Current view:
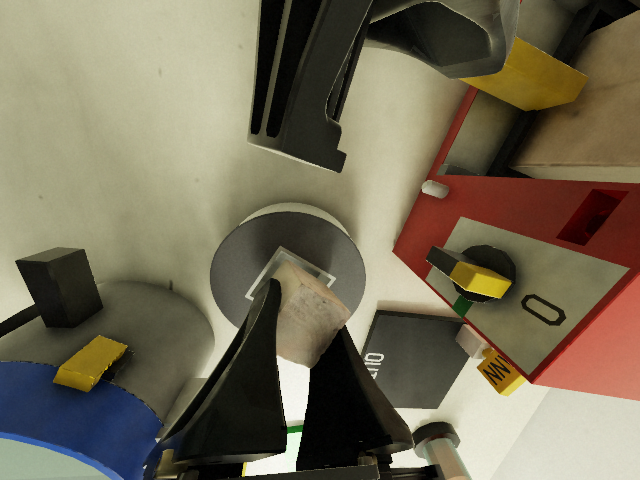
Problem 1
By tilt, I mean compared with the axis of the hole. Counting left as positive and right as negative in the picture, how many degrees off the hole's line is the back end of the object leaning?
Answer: -15°
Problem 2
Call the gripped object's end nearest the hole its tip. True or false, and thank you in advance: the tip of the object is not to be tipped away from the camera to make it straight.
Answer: True
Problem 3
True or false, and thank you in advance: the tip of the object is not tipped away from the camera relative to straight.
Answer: False
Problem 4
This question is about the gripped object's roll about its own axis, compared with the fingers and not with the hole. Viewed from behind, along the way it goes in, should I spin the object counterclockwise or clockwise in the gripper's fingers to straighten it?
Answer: counterclockwise
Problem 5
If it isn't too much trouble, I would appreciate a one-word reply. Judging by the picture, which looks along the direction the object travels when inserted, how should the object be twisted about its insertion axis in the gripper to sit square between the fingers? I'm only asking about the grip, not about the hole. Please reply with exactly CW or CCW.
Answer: CCW
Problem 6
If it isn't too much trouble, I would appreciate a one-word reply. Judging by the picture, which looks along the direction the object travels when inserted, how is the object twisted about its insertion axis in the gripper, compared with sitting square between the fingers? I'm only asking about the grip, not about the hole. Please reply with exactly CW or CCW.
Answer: CW
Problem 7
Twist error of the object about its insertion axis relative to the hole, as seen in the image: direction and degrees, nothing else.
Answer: clockwise 7°
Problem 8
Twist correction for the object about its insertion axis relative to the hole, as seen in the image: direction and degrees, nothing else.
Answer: counterclockwise 7°
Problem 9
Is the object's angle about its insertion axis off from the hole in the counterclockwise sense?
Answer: No.
